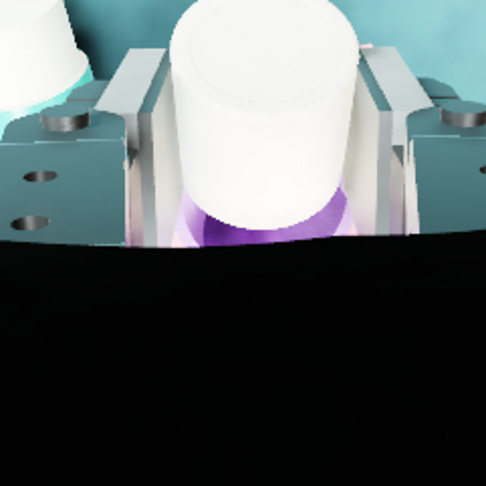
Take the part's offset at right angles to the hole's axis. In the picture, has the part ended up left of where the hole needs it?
No

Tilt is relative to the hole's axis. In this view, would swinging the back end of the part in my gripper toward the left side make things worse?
No

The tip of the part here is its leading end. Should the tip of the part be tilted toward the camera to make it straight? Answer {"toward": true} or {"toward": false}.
{"toward": false}

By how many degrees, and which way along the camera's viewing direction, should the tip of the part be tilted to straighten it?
8° away from the camera

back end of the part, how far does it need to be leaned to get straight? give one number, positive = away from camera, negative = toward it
-8°

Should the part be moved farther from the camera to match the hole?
No
